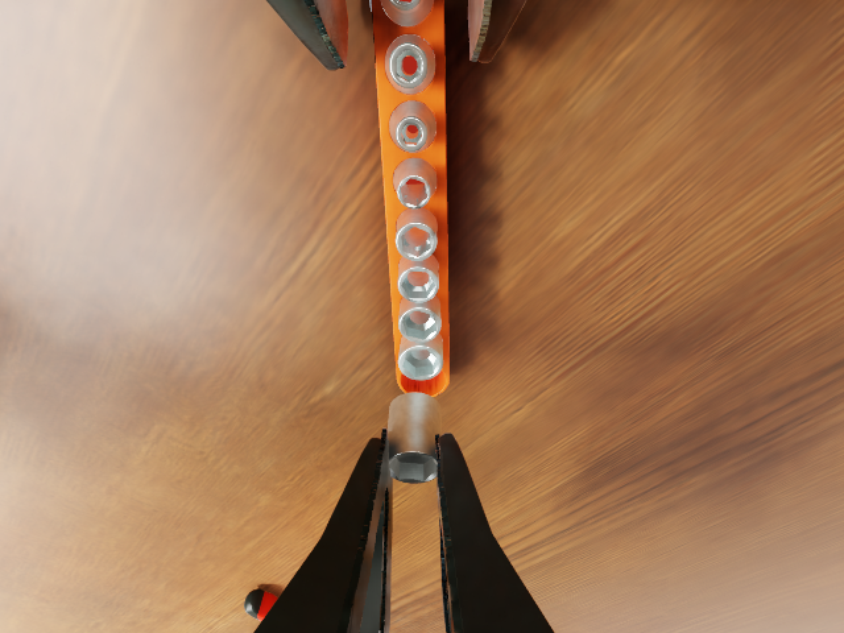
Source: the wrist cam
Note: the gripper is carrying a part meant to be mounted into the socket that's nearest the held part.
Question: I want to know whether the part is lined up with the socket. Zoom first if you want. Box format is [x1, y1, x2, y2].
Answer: [300, 260, 520, 480]
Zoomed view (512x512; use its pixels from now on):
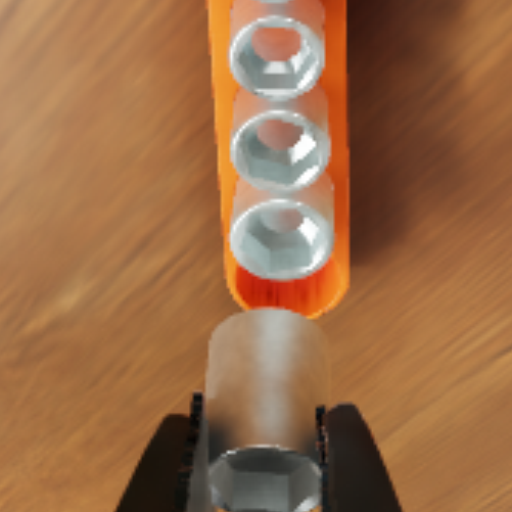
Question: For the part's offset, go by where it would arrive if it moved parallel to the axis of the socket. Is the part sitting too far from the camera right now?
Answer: No
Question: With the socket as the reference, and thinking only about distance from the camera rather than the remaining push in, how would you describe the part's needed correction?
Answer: Further from the camera
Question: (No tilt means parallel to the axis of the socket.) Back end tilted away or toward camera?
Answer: away
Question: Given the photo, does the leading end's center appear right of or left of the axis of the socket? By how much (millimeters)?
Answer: Left, 2.4 mm
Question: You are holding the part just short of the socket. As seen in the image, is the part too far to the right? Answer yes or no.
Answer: No
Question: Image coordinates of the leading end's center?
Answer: [269, 345]
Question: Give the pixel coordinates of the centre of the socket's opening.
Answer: [288, 280]
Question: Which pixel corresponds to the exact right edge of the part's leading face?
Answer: [328, 347]
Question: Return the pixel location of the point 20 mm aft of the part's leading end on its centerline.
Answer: [264, 482]
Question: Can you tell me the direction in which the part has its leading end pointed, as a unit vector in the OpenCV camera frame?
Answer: [0.01, -0.61, 0.79]
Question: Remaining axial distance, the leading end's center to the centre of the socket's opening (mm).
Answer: 18.0 mm
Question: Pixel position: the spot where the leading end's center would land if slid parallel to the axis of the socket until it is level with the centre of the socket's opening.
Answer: [272, 256]
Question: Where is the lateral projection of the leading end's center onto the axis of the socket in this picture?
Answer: [286, 370]
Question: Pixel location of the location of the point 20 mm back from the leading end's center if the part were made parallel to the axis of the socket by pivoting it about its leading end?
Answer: [264, 474]
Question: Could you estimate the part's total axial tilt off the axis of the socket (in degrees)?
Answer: 5°
